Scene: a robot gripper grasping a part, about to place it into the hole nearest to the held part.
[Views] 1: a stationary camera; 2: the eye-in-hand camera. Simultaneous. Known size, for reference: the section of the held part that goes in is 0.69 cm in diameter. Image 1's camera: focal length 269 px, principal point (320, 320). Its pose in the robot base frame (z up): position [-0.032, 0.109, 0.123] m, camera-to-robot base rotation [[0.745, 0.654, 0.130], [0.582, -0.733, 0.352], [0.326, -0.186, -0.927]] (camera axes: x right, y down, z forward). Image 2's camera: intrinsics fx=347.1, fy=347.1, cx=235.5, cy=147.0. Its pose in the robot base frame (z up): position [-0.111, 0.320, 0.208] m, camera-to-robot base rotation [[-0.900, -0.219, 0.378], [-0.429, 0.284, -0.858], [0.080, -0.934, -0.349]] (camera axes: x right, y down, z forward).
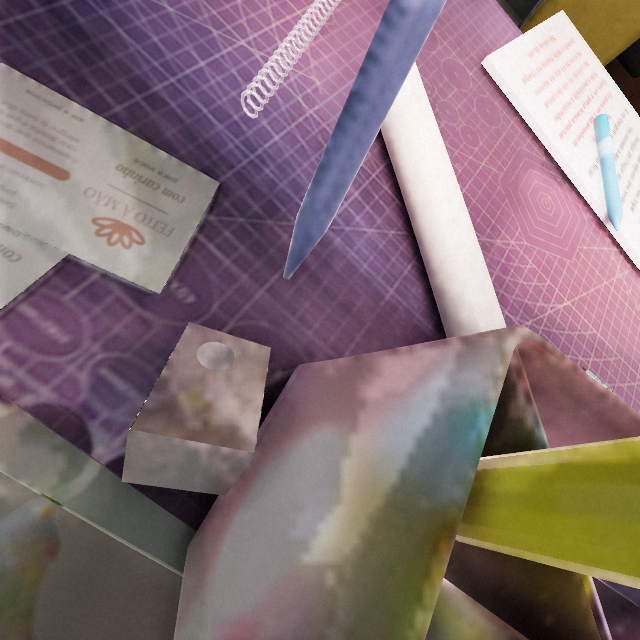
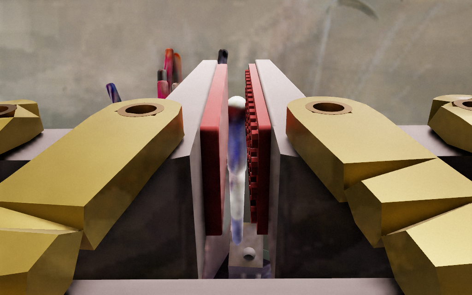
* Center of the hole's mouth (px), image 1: (216, 355)
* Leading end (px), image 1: (286, 277)
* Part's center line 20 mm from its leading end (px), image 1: (324, 197)
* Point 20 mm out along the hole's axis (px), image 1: (236, 303)
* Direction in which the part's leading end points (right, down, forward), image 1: [-0.44, 0.70, 0.56]
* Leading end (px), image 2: (237, 244)
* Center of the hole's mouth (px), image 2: (248, 253)
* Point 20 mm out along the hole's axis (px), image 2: (249, 246)
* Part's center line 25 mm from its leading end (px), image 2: (237, 233)
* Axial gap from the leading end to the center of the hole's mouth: 30.7 mm
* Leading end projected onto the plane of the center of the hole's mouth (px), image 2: (237, 256)
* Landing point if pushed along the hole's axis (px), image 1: (247, 358)
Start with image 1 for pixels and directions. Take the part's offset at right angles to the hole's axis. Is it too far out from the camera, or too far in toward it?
Too far out from the camera, 3.0 mm.
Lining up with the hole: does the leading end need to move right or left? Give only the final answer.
Left
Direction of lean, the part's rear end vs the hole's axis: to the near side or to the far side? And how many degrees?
Near side, 0.9°
